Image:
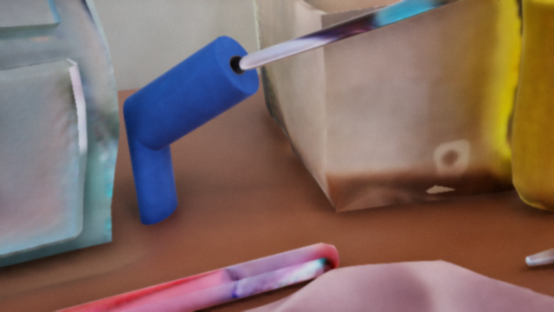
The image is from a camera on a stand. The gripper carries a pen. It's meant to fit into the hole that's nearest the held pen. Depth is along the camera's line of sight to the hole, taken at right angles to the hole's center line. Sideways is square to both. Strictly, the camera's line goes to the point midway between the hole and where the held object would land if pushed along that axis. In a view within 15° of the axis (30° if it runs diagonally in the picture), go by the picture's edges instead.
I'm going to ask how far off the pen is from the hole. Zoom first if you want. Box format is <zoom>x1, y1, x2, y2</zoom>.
<zoom>200, 0, 340, 140</zoom>
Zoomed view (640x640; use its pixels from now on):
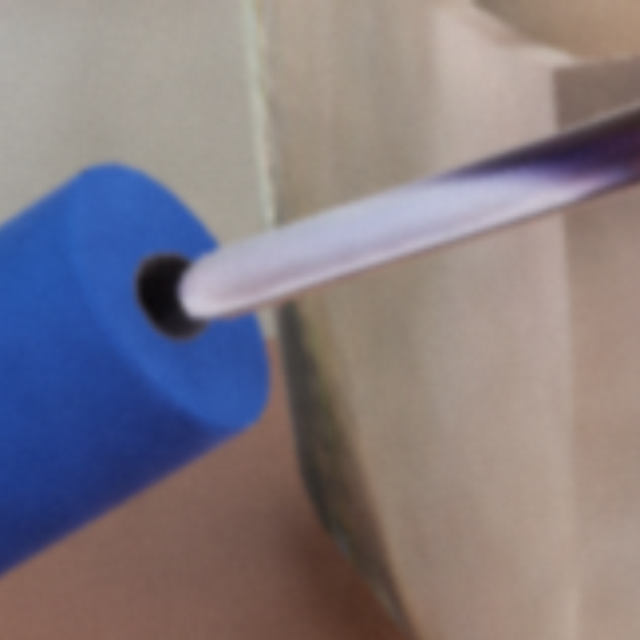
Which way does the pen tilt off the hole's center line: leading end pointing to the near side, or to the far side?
Near side
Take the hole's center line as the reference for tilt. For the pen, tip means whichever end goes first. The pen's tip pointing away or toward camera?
toward
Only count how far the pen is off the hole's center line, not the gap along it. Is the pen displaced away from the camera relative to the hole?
No
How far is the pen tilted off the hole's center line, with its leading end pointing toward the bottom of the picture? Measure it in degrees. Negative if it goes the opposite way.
-12
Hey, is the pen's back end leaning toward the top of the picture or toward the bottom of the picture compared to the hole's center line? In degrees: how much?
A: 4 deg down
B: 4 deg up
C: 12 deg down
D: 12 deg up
C
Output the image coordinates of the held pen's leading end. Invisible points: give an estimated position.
x=195, y=293
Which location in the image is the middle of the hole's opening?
x=174, y=295
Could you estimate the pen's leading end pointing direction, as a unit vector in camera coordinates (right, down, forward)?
[-0.90, 0.27, 0.35]
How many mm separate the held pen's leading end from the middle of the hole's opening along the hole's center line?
3.4 mm
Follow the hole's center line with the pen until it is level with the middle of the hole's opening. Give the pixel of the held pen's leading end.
x=156, y=317
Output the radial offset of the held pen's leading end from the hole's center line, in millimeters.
4.1 mm
